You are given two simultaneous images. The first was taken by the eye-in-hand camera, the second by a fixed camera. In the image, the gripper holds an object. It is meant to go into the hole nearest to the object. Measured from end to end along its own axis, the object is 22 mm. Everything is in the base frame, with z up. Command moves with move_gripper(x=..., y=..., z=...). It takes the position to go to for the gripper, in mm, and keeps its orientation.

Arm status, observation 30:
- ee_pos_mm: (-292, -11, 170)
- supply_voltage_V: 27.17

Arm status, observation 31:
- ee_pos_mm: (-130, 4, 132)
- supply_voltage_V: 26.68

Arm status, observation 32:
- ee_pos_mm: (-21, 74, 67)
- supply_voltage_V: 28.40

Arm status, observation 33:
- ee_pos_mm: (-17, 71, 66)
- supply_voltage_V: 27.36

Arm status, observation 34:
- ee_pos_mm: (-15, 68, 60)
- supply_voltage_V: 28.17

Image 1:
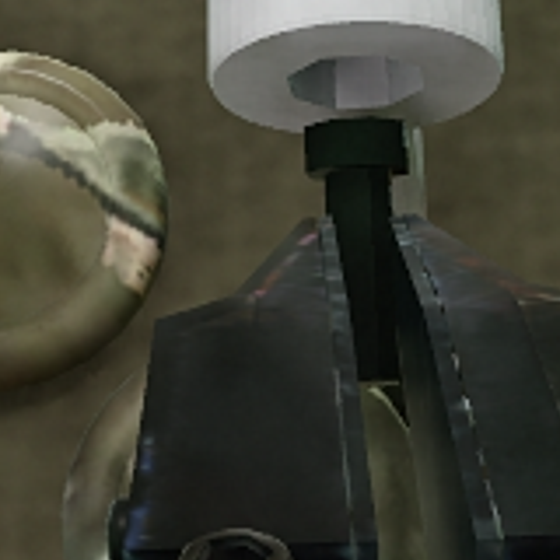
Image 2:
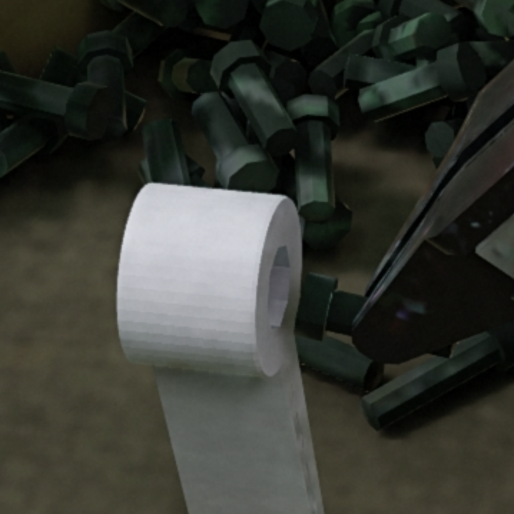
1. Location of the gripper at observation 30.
(-292, -11, 170)
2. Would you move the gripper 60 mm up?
move_gripper(x=-15, y=68, z=120)
